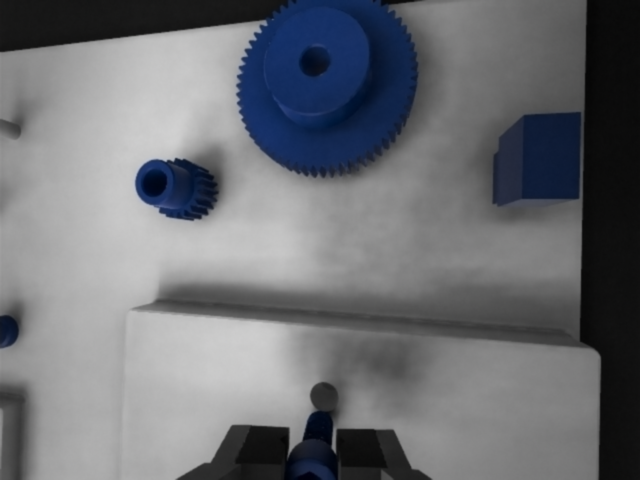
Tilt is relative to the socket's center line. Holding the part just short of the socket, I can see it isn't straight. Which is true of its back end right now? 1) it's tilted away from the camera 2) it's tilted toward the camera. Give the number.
2
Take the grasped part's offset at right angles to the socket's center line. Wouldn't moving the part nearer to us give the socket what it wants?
Yes
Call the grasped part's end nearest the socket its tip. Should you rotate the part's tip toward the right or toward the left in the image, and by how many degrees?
Toward the right, 5°
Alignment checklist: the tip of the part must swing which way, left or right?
right
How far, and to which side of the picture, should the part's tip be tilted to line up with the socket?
5° to the right
